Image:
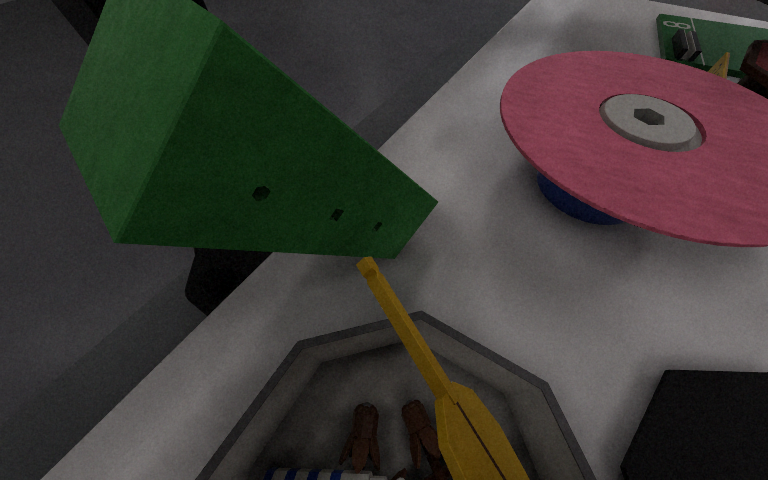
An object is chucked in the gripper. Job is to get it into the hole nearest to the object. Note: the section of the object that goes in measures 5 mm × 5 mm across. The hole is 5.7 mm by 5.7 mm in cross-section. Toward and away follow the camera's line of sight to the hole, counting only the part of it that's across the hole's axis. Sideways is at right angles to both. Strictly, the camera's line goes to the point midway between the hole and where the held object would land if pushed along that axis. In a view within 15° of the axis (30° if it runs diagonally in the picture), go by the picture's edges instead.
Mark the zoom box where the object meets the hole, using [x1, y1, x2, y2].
[280, 180, 490, 390]
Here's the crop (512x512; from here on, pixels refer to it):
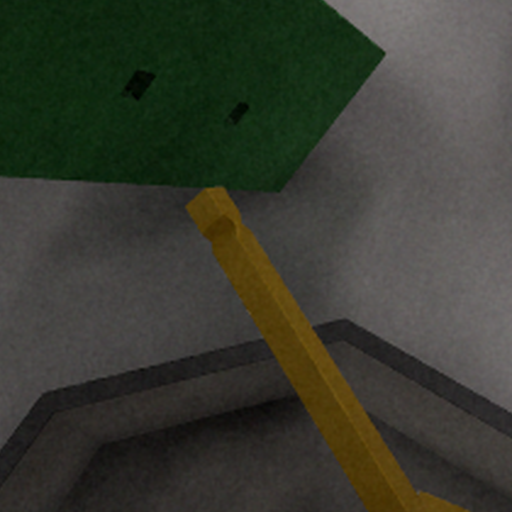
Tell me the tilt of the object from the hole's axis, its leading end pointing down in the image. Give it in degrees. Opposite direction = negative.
-13
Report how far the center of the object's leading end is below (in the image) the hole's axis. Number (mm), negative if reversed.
5.5
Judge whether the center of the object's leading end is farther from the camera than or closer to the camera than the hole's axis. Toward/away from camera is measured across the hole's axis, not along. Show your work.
Leading end at (204, 196), hole at (138, 85)
Gap along the axis ≈ 25.3 mm
Pushed straight in, it lands at (104, 97)
Its miss has a component of 14.8 px closer to the camera
Scale that way ≈ 3.41 px/mm
Offset = 14.8 / 3.41 = 4.3 mm
Answer: Closer
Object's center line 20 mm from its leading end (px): (274, 310)
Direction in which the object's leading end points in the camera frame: [-0.52, -0.79, 0.32]
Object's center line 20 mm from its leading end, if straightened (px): (297, 288)
